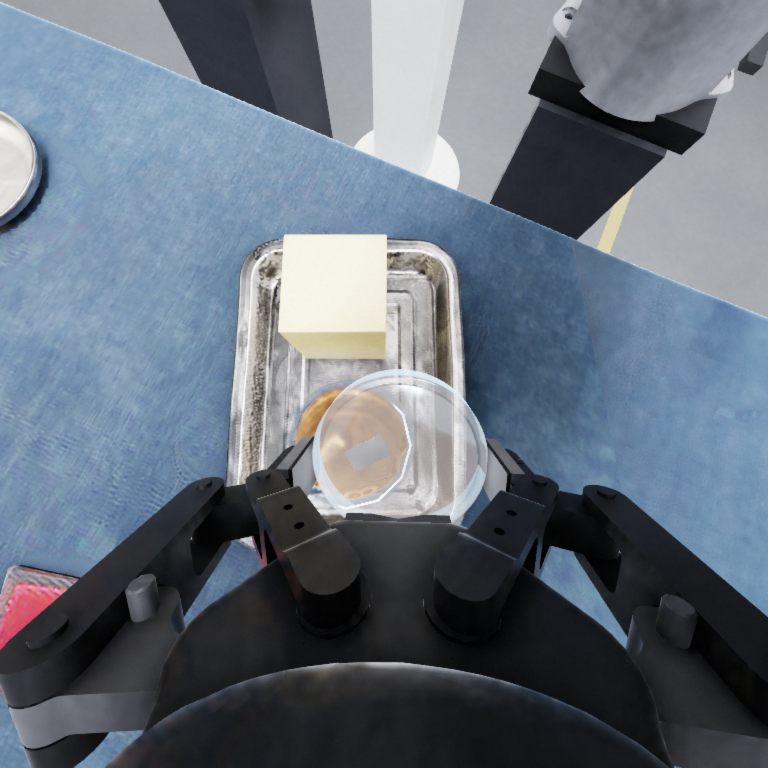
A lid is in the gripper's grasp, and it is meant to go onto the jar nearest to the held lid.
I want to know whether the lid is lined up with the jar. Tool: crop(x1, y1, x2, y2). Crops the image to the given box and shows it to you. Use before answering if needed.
crop(120, 230, 540, 650)
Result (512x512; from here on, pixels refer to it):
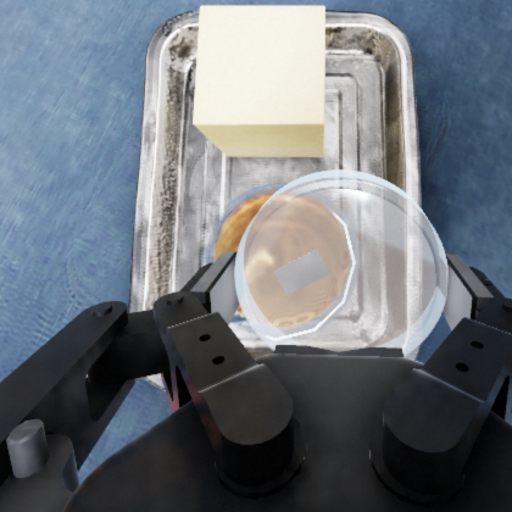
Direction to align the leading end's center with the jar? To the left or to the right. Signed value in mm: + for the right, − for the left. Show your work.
Leading end at (339, 266), jar at (279, 260)
Gap along the axis ≈ 26.7 mm
Pushed straight on, it lands at (336, 262)
Its miss has a component of 56.4 px to the right
Scale that way ≈ 1.99 px/mm
Offset = 56.4 / 1.99 = 28.3 mm
Answer: -28.3
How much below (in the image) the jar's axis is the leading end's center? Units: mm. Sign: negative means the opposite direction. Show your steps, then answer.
Leading end at (339, 266), jar at (279, 260)
Gap along the axis ≈ 26.7 mm
Pushed straight on, it lands at (336, 262)
Its miss has a component of 1.5 px toward the bottom of the picture
Scale that way ≈ 2.03 px/mm
Offset = 1.5 / 2.03 = 0.7 mm
Answer: 0.7
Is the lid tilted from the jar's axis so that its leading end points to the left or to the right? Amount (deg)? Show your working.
Leading end at (339, 266)
10 mm back along its center line: (339, 277)
If it were straight, that would be at (341, 268)
The difference has a component of 2.0 px to the left
At about 2.5 px/mm, that's 2.0 / 2.5 = 0.8 mm
Its back end leans asin(0.8 / 10) = 5° that way, so its leading end points to the right
Answer: 5 deg right
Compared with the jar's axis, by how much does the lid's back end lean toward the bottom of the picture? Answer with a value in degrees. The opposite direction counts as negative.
21
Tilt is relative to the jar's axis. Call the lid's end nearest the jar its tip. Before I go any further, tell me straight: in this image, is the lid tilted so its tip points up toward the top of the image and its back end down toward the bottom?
Yes
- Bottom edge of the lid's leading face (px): (341, 352)
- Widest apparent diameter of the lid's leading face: 196 px
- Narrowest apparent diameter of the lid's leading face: 181 px
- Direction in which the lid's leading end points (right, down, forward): [0.06, -0.21, 0.97]
